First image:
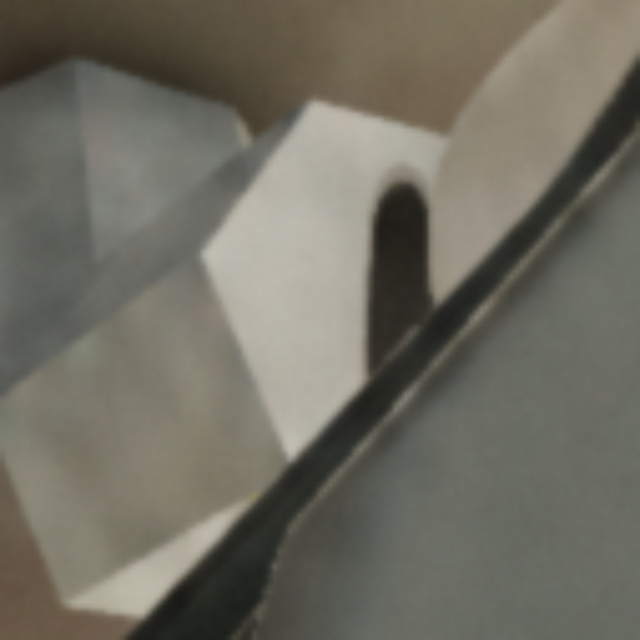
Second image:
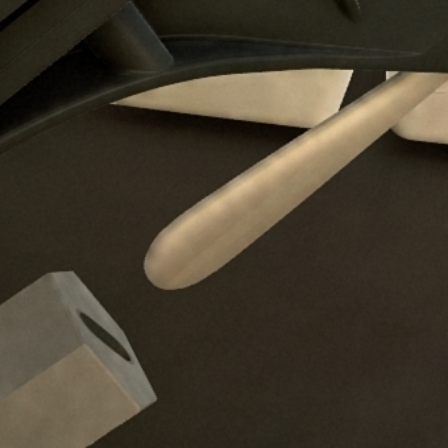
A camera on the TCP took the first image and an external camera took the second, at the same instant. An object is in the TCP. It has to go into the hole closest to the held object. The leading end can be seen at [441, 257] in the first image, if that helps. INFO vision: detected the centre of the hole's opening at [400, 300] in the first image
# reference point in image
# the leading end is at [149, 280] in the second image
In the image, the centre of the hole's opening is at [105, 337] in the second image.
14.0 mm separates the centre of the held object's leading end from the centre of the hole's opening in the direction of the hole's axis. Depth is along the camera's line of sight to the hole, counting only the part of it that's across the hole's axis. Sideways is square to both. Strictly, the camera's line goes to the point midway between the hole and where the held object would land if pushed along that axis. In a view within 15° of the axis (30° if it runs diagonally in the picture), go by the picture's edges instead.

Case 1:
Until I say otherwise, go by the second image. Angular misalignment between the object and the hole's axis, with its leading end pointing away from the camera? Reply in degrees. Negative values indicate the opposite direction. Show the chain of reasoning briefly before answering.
If it were straight, the object would be seen about 81° from end-on
It's seen about 89° from end-on
Its rear end leans 89 - 81 = 8° farther from the camera, so its leading end points closer to the camera
Answer: -8
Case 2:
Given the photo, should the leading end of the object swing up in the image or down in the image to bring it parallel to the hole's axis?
up
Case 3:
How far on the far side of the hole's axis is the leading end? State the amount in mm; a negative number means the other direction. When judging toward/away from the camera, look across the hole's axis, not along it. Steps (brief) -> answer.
The second image: leading end at [149, 280], hole at [105, 337]
The first image: leading end at [441, 257], hole at [400, 300]
Let g be the gap along the axis, d the offset away from the second image's camera, and s the offset downward in the second image
s ≈ -4.8 mm
In the second image it looks 13.9 mm out along the axis: 0.98 g + 0.2 d = 13.9
In the first image it looks -1.1 mm across the axis (down is positive): -1.0 d + 0.09 s = -1.1
Solving: g = 14.0 mm, d = 0.7 mm
Answer: 0.7
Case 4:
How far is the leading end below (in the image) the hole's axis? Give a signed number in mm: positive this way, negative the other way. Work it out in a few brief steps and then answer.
Leading end at [149, 280], hole at [105, 337]
Gap along the axis ≈ 14.0 mm
Pushed straight in, it lands at [93, 317]
Its miss has a component of 23.4 px up in the image
Scale that way ≈ 4.88 px/mm
Offset = 23.4 / 4.88 = 4.8 mm
Answer: -4.8
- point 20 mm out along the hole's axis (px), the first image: [527, 219]
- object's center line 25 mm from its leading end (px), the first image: [581, 109]
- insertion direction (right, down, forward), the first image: [-0.59, 0.43, 0.68]
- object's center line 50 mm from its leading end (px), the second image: [344, 136]
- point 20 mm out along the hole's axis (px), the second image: [186, 283]
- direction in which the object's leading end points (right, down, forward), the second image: [-0.80, 0.59, -0.07]
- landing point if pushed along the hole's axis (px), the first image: [354, 313]
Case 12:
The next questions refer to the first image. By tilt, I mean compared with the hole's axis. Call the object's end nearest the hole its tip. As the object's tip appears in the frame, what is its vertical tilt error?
Tip tilted down
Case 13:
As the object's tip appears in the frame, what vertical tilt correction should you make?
Tip tilted up
